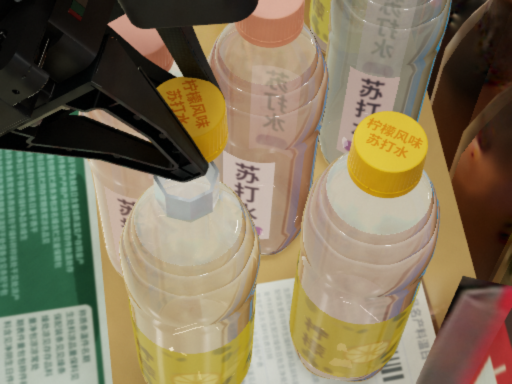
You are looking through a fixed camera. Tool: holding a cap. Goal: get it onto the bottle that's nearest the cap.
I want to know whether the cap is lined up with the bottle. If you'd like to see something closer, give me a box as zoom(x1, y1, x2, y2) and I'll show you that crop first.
zoom(70, 40, 270, 240)
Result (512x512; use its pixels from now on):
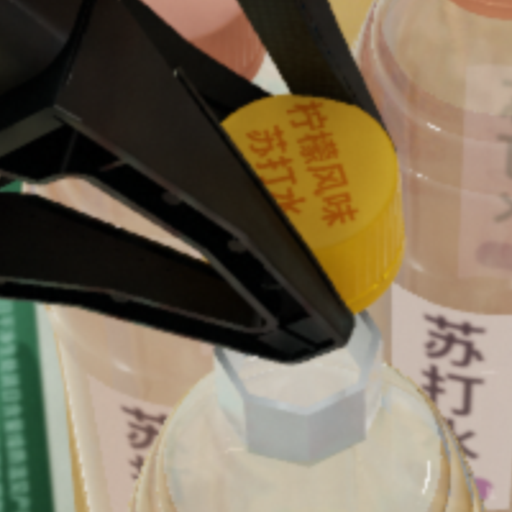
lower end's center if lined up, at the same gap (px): (296, 324)
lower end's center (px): (303, 242)

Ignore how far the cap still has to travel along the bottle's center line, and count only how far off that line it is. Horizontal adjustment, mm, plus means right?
-1.7 mm

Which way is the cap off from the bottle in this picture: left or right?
right
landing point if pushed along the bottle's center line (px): (304, 262)

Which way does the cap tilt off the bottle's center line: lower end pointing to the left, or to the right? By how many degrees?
1 deg right
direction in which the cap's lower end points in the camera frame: [-0.01, 0.53, 0.85]
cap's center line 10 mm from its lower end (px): (300, 204)
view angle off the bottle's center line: 32 deg

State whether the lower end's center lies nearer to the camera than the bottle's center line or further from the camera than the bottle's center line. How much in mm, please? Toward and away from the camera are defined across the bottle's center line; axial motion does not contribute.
14.9 mm further

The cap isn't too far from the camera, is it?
Yes, it is.
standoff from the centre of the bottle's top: 5.3 mm
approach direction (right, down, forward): [-0.03, 0.52, 0.85]
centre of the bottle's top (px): (297, 343)
